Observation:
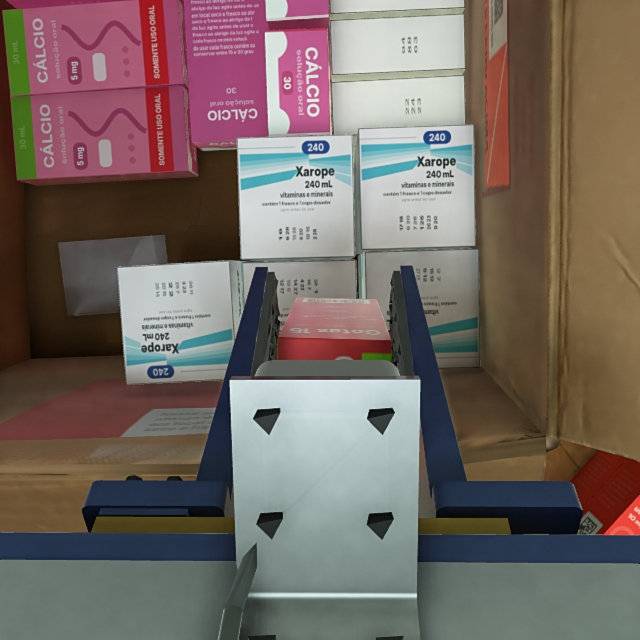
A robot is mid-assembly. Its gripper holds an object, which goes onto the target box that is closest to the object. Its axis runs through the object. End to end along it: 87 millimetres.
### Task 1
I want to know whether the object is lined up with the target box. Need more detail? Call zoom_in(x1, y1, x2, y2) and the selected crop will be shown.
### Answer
zoom_in(200, 220, 500, 520)
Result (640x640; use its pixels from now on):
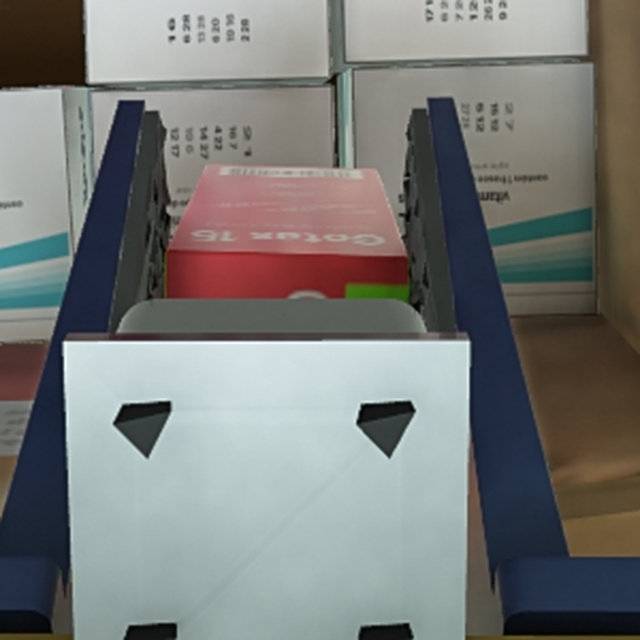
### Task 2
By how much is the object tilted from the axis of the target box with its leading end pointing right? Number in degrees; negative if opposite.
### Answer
0
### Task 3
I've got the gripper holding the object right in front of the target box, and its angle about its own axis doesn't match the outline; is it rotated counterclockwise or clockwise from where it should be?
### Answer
It's rotated 3° clockwise from where it should be.
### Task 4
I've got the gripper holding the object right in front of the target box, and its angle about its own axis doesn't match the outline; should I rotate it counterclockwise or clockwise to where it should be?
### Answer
Rotate it 3° counterclockwise.
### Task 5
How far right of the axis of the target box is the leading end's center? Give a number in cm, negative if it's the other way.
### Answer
1.94
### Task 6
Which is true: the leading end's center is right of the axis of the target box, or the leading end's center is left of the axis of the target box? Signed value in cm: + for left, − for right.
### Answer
-1.94
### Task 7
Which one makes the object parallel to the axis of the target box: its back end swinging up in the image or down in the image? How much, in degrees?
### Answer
Up, 5°
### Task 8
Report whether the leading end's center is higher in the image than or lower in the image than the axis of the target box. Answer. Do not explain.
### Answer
Lower
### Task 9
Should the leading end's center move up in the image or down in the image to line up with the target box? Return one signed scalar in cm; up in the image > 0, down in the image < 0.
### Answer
0.34
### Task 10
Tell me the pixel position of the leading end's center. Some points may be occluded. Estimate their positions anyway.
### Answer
[289, 266]
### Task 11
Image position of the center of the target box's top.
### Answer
[214, 215]
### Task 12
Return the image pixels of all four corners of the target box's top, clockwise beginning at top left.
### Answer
[88, 89], [334, 83], [339, 340], [96, 344]
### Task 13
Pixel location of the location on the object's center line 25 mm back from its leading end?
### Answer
[287, 295]
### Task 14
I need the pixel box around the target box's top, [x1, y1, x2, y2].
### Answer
[88, 83, 339, 344]
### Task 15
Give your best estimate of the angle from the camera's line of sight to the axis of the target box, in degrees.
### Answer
5°
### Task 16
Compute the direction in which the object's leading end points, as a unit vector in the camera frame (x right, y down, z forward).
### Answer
[0.03, -0.17, 0.99]
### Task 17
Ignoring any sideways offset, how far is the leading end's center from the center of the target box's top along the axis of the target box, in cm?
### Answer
Hard to tell when looking along the axis: probably 8.10 to 12.10 cm. A side view would settle it.
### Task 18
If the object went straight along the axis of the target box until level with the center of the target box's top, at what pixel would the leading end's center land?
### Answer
[291, 228]
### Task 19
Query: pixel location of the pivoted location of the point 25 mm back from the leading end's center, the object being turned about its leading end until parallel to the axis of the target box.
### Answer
[288, 282]
